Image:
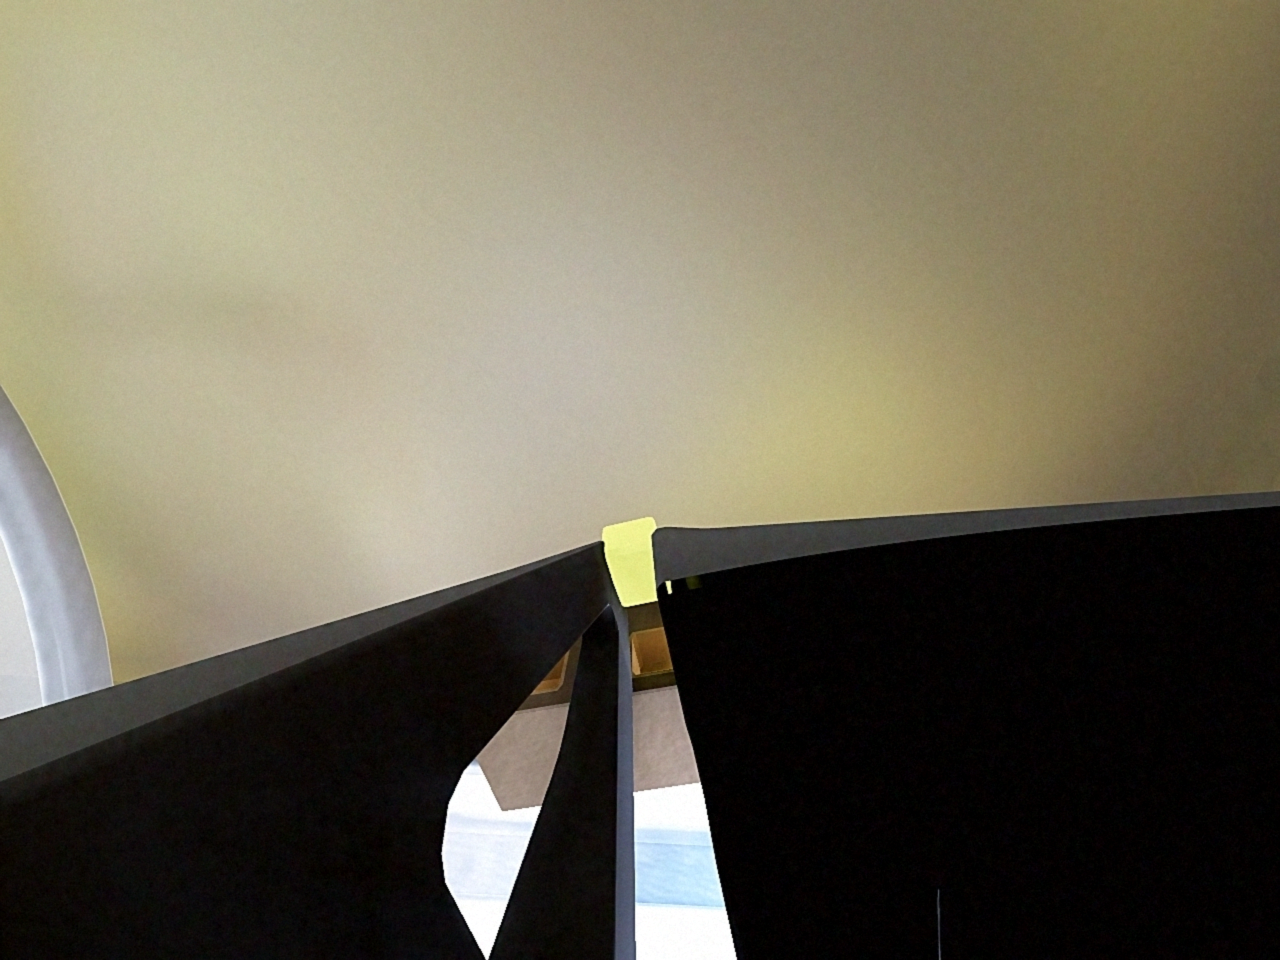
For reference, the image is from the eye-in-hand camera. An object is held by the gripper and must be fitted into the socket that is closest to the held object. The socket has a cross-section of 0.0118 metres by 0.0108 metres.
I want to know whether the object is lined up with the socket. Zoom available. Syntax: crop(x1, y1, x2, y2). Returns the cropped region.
crop(450, 460, 730, 740)
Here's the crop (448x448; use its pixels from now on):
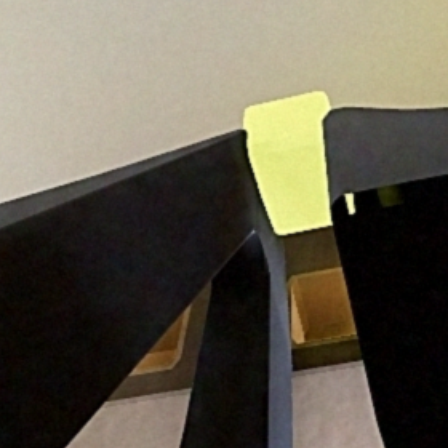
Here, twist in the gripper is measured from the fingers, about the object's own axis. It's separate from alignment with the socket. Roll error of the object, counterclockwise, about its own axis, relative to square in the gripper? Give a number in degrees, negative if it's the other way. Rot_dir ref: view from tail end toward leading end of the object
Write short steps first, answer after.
Across its leading end, its midline runs from [274, 213] to [354, 197]
Square in the fingers, that would run from [274, 214] to [354, 195]
So it's rolled about 2° clockwise
So: -2
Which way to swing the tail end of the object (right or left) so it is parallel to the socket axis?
right
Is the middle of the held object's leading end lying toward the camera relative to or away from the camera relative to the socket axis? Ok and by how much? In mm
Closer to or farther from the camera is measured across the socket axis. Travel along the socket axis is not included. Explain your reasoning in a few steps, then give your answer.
Leading end at [314, 205], socket at [338, 302]
Gap along the axis ≈ 11.4 mm
Pushed straight in, it lands at [331, 278]
Its miss has a component of 24.4 px away from the camera
Scale that way ≈ 5.71 px/mm
Offset = 24.4 / 5.71 = 4.3 mm
So: away, 4.3 mm
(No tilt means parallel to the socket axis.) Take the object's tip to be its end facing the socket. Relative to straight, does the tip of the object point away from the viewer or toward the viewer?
away
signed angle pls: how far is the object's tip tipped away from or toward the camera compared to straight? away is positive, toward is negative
+9°
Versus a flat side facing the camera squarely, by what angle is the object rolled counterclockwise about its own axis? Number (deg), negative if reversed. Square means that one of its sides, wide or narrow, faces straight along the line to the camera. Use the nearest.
-13
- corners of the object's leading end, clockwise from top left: [275, 187], [351, 171], [357, 225], [274, 241]
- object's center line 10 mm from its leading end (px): [292, 144]
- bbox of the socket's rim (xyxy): [290, 264, 391, 344]
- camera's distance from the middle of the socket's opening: 8.8 cm
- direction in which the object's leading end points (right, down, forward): [0.26, 0.83, 0.50]
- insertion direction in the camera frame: [0.20, 0.92, 0.35]
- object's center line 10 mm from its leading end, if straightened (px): [297, 134]
